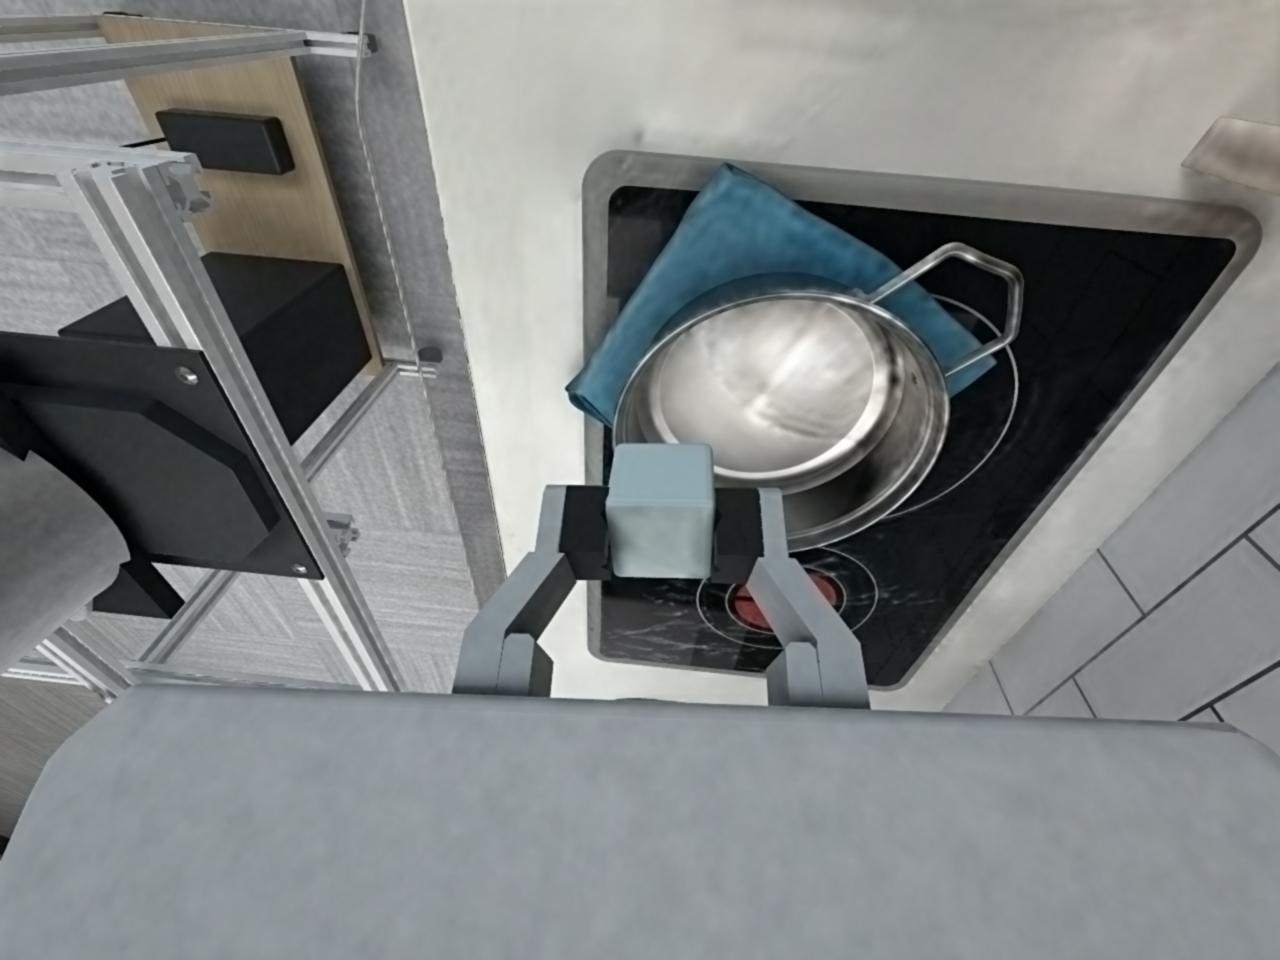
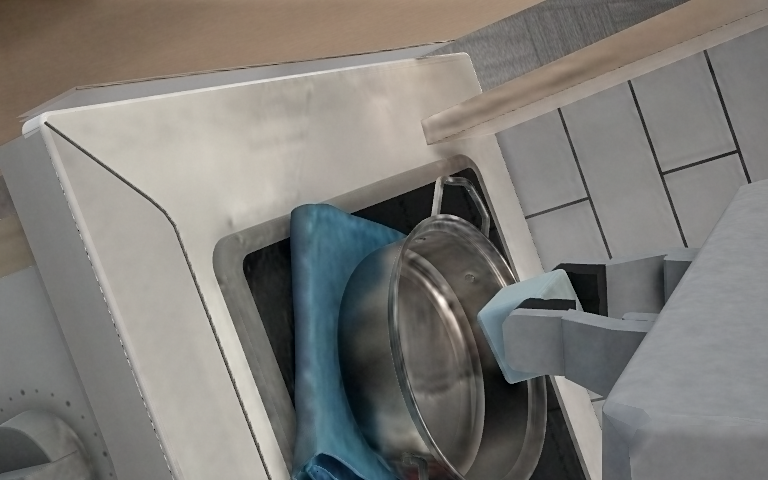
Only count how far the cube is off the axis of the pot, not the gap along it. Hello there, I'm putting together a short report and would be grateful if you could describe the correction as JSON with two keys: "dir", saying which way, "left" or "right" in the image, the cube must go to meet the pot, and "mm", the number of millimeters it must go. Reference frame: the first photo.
{"dir": "right", "mm": 30.2}

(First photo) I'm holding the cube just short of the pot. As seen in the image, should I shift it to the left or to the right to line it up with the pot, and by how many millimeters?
To the right, 30.2 mm

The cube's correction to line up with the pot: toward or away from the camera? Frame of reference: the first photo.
Away

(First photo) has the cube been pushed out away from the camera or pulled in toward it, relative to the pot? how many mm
pulled in toward the camera, 15.7 mm

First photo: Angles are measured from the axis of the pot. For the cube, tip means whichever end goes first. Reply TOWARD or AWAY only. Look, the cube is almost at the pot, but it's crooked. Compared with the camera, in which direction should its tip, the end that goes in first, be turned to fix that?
TOWARD

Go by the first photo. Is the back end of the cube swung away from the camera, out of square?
No

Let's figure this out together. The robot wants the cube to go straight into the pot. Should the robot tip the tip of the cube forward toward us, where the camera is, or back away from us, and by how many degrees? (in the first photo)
Forward toward us, 2.1 degrees.
